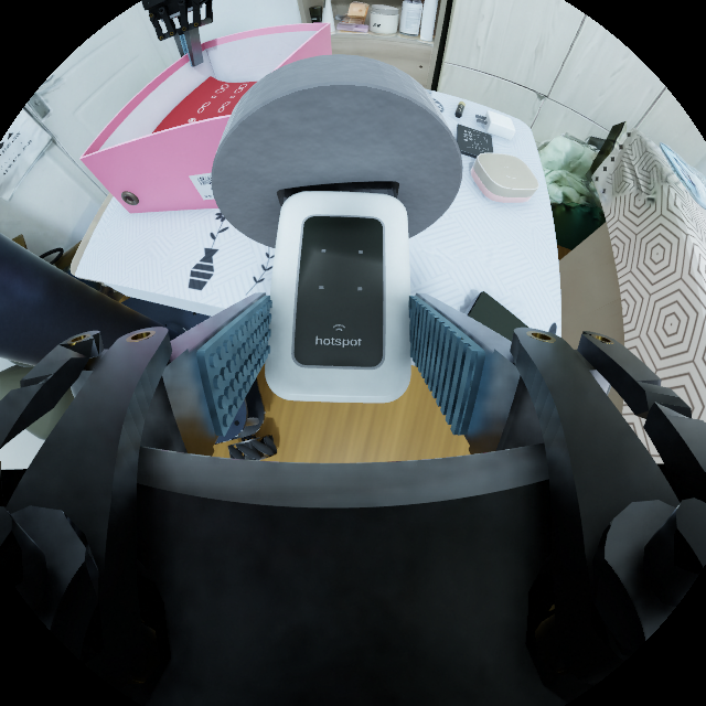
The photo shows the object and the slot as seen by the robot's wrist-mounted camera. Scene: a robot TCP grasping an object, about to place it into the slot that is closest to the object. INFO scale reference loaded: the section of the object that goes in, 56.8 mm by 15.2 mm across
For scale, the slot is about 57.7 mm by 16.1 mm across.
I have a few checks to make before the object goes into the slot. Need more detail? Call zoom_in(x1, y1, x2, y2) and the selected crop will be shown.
zoom_in(180, 30, 530, 380)
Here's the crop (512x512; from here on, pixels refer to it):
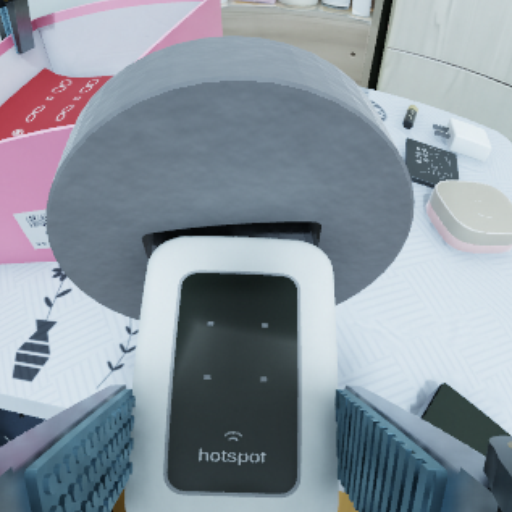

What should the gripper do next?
Swing the object's tail end 6° right and 6° toward the camera, pivoting on its leading end. Twist it 3° counterclockwise, as seen from its tail end. Shift the object 3 mm left. Then slide it straight in.
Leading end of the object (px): (241, 246)
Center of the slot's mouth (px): (232, 241)
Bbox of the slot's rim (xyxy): [139, 221, 323, 265]
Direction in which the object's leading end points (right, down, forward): [0.03, -0.99, 0.10]
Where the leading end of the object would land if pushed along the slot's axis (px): (240, 240)
